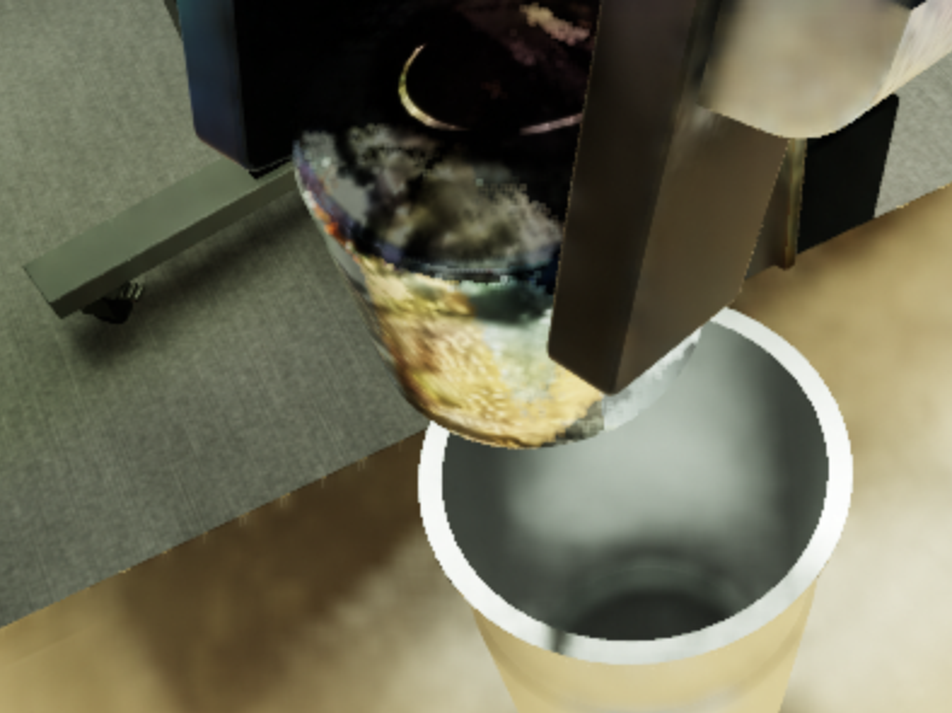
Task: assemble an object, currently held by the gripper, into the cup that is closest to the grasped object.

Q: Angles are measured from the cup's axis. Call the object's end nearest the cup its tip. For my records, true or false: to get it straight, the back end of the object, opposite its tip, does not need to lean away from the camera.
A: False

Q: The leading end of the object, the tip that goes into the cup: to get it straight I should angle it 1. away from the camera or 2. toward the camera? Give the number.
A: 2

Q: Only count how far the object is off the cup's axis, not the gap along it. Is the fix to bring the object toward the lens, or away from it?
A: Toward the lens, 5 mm.

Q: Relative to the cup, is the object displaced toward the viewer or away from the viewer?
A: Away from the viewer

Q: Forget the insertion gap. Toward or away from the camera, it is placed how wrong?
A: Too far away from the camera

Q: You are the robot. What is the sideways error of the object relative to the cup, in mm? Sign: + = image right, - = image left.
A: -9 mm

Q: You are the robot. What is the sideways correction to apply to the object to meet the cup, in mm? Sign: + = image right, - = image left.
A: +9 mm

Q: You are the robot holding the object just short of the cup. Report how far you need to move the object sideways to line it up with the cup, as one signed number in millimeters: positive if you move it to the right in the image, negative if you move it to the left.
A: +9 mm
